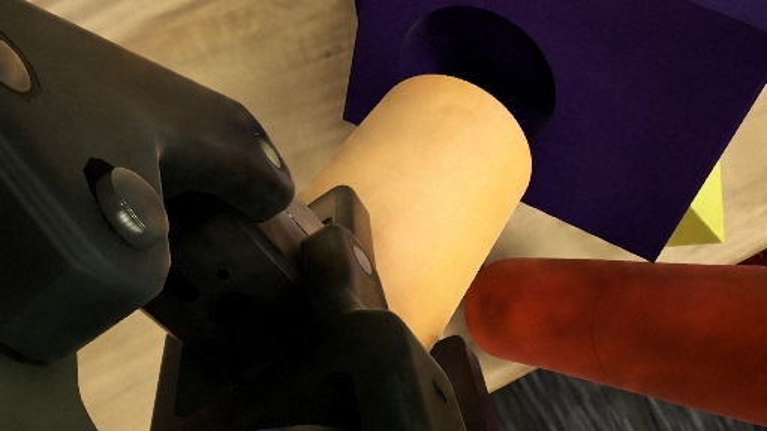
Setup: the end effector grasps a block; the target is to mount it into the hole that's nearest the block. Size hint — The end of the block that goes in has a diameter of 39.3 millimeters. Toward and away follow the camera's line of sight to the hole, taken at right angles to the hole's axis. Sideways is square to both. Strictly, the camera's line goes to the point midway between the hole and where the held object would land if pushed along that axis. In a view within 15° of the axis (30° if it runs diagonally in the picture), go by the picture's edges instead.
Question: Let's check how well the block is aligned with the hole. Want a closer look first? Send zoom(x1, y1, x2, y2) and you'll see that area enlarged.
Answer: zoom(340, 0, 680, 340)
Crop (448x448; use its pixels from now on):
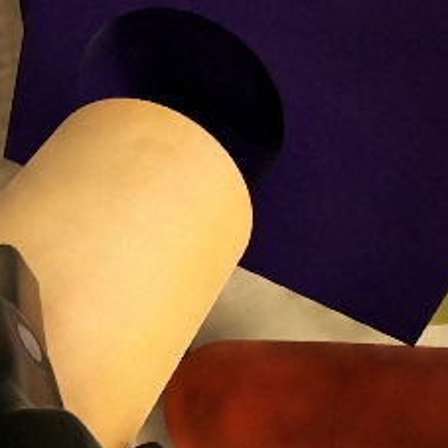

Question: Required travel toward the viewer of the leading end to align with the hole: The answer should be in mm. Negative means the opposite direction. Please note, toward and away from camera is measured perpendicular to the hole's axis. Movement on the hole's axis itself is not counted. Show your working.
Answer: Leading end at (148, 194), hole at (176, 111)
Gap along the axis ≈ 18.7 mm
Pushed straight in, it lands at (188, 136)
Its miss has a component of 14.4 px away from the viewer
Scale that way ≈ 4.29 px/mm
Offset = 14.4 / 4.29 = 3.4 mm
Final answer: 3.4
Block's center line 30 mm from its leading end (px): (70, 301)
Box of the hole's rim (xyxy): [78, 8, 284, 203]
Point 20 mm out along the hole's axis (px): (132, 171)
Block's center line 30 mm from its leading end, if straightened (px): (73, 302)
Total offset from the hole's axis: 5.5 mm
